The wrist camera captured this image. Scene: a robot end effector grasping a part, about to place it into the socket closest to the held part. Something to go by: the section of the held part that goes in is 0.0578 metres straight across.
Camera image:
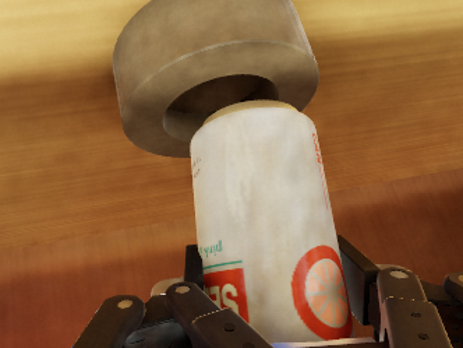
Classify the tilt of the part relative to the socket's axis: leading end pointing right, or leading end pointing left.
right
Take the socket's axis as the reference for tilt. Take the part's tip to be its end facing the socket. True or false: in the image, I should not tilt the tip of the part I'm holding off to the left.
False
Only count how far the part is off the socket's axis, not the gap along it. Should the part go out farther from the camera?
Yes
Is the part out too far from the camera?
No
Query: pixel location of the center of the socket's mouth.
(220, 113)
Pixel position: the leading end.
(249, 125)
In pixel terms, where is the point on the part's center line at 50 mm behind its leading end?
(262, 228)
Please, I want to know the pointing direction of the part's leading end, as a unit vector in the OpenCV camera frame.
[-0.07, -0.95, 0.30]
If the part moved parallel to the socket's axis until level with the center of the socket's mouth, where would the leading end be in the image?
(241, 98)
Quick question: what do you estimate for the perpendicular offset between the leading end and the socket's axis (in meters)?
0.0142 m
